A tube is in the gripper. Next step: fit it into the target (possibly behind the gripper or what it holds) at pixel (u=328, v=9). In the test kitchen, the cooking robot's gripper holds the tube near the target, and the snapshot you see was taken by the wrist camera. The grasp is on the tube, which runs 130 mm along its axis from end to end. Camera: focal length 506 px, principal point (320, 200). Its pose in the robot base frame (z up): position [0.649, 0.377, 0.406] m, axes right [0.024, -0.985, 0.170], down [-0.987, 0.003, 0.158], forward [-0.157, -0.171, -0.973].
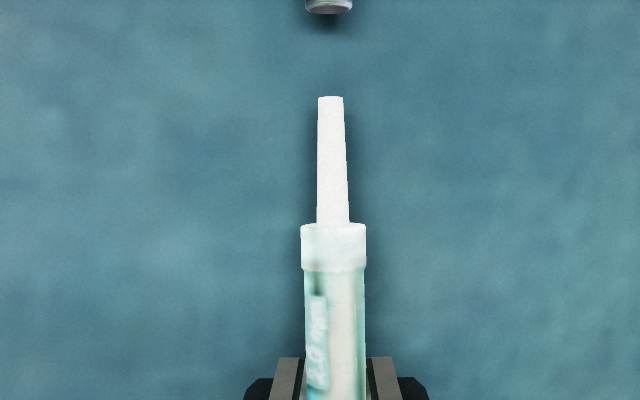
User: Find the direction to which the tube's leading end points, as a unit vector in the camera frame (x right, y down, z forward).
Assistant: [-0.02, -1.00, -0.05]
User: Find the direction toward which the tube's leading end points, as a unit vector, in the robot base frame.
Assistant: [0.99, 0.02, -0.12]
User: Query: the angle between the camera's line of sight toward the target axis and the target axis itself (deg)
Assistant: 78.8°
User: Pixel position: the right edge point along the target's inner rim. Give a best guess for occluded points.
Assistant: (348, 9)
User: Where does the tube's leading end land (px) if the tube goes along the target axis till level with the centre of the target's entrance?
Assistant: (329, 9)
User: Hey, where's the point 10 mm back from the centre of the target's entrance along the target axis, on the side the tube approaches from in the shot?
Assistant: (329, 53)
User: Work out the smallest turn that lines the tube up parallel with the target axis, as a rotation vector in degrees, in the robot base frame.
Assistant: [0, -7, 1]
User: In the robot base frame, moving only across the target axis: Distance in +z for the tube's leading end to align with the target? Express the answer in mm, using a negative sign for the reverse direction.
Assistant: -0.2
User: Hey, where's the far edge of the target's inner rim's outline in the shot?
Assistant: (328, 13)
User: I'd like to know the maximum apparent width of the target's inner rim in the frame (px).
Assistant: 39 px
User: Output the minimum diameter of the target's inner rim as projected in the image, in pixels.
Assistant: 8 px
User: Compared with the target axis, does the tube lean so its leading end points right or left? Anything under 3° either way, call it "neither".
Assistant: neither
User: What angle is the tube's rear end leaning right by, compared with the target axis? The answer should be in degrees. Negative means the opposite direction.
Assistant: 0.5
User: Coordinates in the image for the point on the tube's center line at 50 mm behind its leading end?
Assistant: (334, 302)
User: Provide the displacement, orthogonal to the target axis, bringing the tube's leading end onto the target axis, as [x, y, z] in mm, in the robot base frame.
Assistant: [0.0, 0.2, -0.2]
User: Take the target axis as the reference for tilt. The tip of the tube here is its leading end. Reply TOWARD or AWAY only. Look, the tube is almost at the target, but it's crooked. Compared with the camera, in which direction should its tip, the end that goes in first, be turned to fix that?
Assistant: TOWARD
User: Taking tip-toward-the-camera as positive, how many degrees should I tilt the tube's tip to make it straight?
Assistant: 6.7 degrees
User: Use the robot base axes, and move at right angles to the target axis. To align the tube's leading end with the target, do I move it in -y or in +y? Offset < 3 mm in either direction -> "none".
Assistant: none
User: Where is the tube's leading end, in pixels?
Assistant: (330, 98)
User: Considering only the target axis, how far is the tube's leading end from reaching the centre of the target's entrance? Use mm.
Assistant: 20.4 mm
